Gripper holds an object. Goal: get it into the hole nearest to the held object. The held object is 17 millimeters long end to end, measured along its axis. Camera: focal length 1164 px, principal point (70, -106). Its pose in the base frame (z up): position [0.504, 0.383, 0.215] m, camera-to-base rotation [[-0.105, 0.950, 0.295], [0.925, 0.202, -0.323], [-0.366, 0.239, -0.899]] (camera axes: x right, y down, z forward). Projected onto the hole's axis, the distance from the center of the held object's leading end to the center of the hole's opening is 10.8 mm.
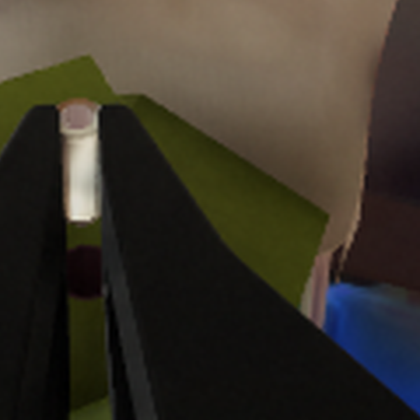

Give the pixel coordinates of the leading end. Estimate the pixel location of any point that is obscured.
(82, 223)
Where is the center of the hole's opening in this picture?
(86, 271)
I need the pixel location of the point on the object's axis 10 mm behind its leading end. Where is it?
(79, 162)
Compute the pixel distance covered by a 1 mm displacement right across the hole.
9.1
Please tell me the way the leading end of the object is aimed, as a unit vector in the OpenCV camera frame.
[0.04, 0.78, 0.63]
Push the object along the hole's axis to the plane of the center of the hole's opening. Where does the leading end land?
(84, 286)
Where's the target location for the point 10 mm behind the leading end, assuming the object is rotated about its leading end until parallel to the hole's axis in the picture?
(79, 159)
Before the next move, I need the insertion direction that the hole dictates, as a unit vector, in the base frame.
[0.93, 0.00, -0.36]
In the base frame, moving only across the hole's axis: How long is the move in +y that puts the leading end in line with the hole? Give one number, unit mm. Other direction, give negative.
-0.5
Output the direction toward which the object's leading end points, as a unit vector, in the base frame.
[0.92, -0.01, -0.39]
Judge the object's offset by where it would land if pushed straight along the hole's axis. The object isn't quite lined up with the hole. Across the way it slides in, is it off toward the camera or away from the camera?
toward
